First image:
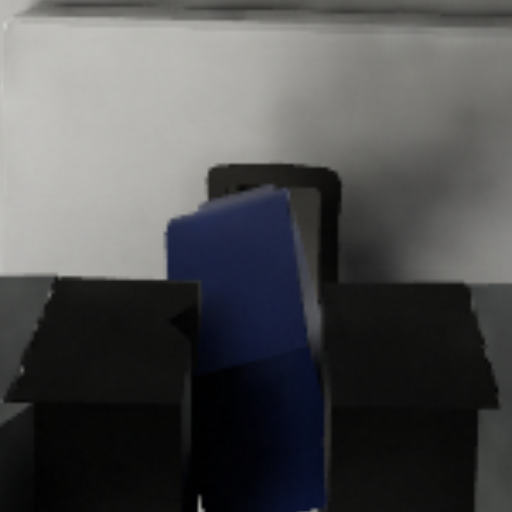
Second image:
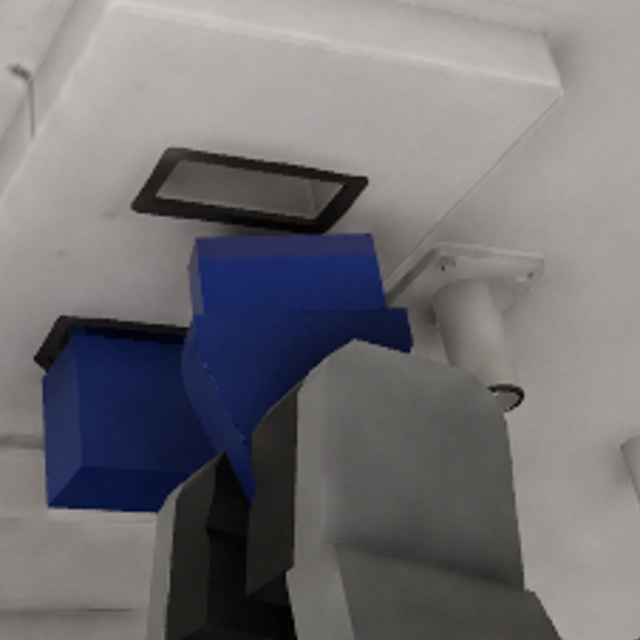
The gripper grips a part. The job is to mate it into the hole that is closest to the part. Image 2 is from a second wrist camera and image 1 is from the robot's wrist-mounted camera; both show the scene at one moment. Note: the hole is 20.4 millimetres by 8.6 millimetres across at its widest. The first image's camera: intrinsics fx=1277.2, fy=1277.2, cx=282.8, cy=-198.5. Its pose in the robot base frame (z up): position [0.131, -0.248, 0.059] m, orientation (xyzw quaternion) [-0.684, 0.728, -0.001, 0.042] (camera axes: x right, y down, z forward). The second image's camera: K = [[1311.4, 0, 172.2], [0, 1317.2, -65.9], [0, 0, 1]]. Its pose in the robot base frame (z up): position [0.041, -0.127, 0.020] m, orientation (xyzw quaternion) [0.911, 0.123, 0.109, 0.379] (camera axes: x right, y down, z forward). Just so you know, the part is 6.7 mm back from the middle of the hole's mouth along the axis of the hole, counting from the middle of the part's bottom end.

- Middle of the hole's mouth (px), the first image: (270, 301)
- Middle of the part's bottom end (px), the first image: (264, 302)
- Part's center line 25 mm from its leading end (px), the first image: (260, 428)
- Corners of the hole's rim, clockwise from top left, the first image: (225, 183), (320, 187), (316, 421), (220, 416)
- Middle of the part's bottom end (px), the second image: (279, 250)
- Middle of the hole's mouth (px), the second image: (251, 194)
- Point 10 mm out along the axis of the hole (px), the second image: (265, 277)
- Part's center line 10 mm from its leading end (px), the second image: (293, 342)
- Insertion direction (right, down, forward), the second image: [-0.11, -0.72, 0.69]
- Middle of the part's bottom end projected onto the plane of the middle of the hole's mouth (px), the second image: (269, 196)
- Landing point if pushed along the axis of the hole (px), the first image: (270, 277)
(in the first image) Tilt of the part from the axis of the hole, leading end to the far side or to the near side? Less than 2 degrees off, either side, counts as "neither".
neither
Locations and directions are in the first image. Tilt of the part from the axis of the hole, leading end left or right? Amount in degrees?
Left, 3 degrees
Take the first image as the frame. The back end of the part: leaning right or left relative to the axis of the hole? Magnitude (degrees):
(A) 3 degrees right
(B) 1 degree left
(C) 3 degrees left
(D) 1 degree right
A
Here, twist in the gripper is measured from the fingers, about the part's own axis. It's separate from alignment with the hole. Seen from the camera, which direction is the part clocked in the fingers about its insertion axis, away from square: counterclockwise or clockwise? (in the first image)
counterclockwise
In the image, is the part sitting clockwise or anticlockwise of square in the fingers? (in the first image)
anticlockwise
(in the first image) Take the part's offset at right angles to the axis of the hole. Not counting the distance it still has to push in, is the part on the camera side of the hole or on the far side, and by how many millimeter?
On the camera side, 2 mm.
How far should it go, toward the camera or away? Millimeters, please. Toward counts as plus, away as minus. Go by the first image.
-2 mm
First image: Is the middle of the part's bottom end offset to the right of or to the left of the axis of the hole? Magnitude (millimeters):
Left, 1 mm
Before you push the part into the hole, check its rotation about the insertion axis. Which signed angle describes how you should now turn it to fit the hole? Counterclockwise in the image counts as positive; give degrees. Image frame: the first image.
-16°
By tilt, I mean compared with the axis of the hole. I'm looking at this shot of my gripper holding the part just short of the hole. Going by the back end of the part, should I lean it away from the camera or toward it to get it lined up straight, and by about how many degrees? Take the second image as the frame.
Toward the camera, 3°
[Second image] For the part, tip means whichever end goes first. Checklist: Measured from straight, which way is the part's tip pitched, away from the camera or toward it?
The tip is pitched 3° toward the camera.
